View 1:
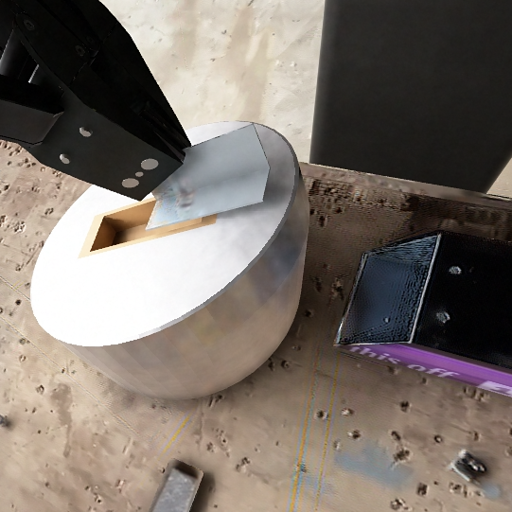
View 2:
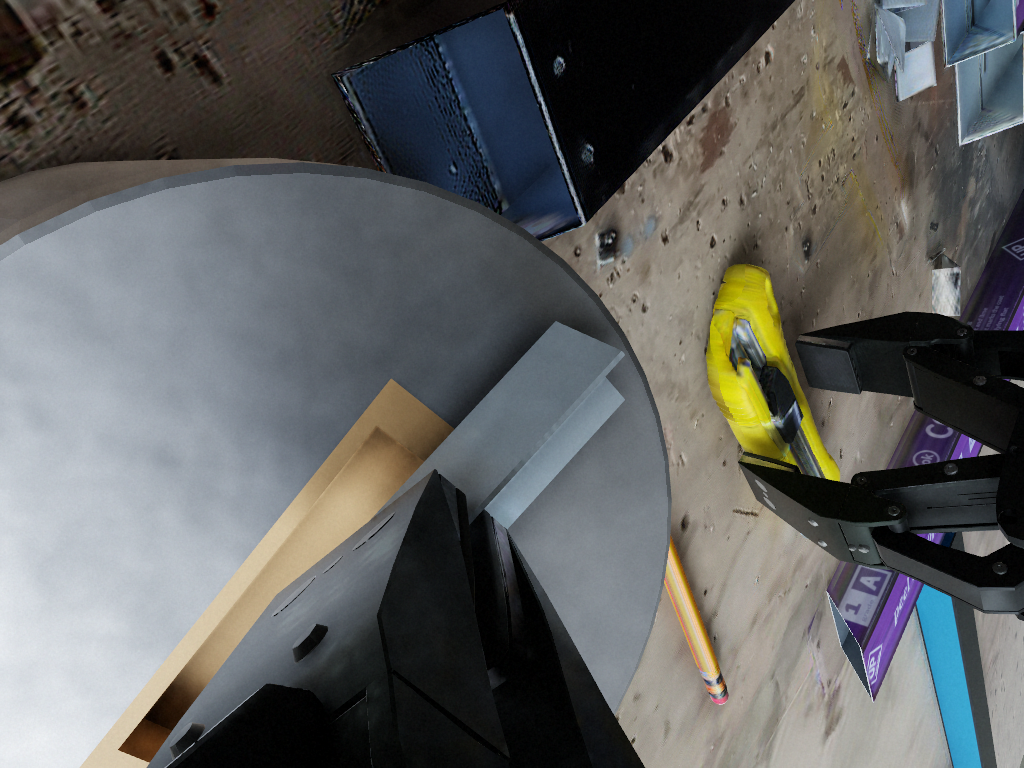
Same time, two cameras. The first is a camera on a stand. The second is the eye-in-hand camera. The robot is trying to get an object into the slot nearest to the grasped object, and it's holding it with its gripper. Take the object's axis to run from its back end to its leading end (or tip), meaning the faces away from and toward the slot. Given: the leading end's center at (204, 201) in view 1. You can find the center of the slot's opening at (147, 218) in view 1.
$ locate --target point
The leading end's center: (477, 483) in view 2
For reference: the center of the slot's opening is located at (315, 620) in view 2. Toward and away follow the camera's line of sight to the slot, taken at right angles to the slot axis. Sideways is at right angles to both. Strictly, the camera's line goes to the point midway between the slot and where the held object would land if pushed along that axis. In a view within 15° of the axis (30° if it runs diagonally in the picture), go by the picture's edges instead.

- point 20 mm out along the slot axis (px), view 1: (120, 179)
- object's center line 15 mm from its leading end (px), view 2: (524, 527)
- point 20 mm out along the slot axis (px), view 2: (360, 702)
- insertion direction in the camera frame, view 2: [-0.46, -0.25, 0.85]
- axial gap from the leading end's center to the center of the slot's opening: 4 mm
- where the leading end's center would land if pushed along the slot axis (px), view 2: (466, 474)
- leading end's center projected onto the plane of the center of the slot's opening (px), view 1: (208, 209)
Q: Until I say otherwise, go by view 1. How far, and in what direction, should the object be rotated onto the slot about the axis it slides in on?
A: 4 degrees counterclockwise
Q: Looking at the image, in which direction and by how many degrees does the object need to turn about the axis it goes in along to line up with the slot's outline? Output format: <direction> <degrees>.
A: counterclockwise 4
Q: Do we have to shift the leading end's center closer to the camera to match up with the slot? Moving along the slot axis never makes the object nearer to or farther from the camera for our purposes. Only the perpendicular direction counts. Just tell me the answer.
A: no
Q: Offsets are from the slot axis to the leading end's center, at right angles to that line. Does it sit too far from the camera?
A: No.
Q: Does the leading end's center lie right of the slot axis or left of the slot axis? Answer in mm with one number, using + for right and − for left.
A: 22
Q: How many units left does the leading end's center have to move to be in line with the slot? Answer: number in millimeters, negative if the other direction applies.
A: 22
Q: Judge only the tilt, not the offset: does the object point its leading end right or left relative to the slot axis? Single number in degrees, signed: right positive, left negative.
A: 1
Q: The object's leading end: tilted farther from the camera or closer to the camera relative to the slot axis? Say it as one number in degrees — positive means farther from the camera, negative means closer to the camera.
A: -2
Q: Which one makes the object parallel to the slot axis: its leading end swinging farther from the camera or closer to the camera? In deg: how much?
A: farther, 2°
